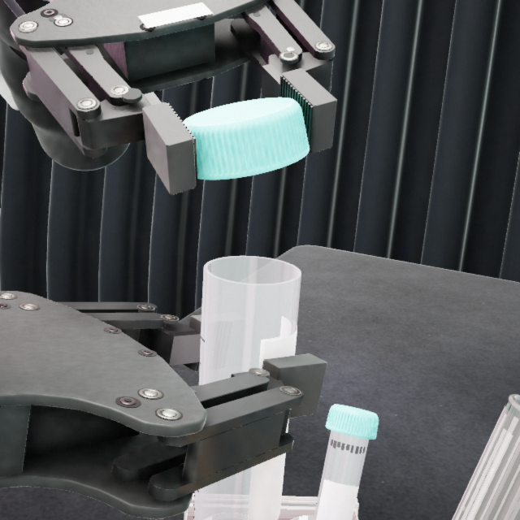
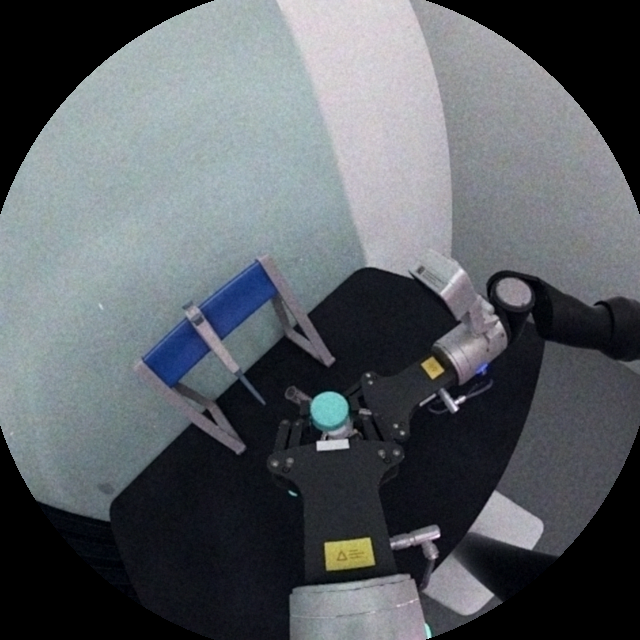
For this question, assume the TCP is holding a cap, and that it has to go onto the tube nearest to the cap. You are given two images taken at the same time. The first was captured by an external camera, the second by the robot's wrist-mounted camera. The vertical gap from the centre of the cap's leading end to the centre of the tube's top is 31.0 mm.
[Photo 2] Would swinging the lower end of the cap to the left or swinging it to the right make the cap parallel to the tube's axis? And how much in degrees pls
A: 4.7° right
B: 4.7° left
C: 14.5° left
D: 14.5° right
D

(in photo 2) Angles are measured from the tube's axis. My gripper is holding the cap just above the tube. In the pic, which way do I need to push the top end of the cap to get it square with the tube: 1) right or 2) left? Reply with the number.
2

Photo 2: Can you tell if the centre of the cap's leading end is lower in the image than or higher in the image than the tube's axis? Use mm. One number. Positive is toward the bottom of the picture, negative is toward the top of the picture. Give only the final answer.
1.8
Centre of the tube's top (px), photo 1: [252, 269]
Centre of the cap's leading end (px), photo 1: [248, 160]
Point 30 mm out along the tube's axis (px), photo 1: [258, 165]
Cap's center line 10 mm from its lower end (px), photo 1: [241, 125]
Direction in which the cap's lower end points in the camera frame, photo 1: [0.18, 0.92, 0.35]
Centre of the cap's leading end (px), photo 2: [329, 413]
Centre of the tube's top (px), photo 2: [334, 422]
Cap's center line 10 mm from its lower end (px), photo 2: [329, 410]
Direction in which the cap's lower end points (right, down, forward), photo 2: [0.03, 0.69, 0.73]
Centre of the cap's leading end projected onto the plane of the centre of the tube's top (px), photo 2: [336, 424]
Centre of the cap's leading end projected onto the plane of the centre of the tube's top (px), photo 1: [242, 267]

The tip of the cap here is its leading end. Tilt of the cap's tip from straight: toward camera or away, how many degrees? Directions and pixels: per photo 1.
Away, 4.4°

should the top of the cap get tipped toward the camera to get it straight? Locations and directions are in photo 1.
no
